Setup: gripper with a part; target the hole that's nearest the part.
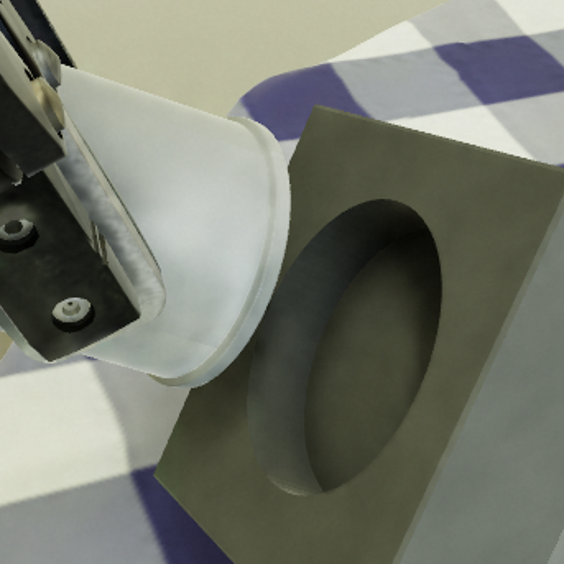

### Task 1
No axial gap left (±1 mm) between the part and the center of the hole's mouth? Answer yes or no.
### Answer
no

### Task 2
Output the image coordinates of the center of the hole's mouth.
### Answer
(335, 344)

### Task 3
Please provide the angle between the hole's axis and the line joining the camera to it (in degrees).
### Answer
57

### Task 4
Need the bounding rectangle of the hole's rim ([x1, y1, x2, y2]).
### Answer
[247, 199, 441, 495]

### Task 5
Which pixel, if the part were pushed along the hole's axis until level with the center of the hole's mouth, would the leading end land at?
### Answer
(289, 286)

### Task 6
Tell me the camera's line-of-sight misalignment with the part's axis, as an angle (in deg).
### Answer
61

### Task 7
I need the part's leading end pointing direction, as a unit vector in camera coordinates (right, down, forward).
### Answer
[0.80, 0.20, 0.57]

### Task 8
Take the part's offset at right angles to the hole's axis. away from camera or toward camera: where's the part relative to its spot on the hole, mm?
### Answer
away from camera, 20.3 mm

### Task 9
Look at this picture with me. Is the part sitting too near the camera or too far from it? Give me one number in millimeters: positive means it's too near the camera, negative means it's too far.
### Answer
-20.3 mm

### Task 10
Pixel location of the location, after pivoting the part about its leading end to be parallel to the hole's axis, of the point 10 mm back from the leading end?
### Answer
(157, 232)

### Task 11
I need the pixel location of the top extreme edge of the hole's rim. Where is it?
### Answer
(393, 200)

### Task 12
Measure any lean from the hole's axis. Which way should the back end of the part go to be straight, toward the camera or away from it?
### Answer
Away from the camera, by 3°.

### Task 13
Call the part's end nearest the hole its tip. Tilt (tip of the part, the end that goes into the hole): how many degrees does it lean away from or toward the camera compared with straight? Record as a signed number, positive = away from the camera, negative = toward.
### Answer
3°

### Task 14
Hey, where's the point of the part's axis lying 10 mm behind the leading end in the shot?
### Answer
(156, 237)

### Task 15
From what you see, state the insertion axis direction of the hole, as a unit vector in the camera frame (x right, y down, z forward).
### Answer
[0.79, 0.29, 0.53]

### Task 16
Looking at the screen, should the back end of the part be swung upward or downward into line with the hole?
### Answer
upward

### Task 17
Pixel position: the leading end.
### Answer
(210, 254)
